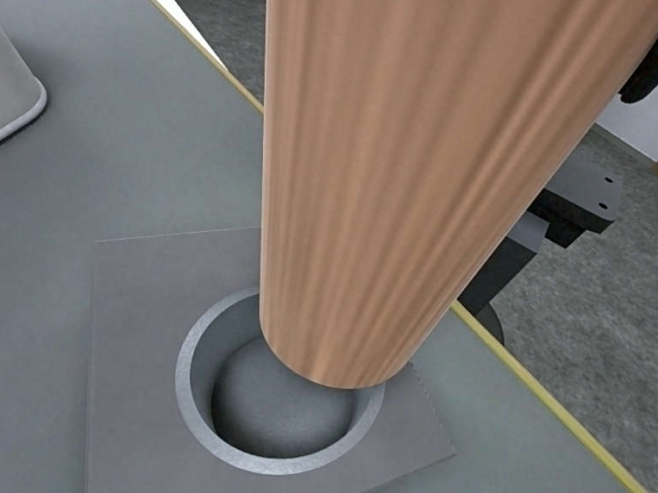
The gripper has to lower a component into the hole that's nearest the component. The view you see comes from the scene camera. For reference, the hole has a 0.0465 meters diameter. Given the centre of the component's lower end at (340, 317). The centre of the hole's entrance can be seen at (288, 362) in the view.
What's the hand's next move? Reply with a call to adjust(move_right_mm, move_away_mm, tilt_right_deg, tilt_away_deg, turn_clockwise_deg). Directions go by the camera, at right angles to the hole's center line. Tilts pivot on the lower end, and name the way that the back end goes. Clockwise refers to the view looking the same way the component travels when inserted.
adjust(-11.3, -15.0, -2, -6, 0)
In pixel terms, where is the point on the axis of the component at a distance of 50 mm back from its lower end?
(412, 118)
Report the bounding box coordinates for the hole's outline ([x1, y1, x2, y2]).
[189, 290, 374, 459]
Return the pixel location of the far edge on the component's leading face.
(348, 266)
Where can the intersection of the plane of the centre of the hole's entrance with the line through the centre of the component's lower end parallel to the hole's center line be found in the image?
(338, 322)
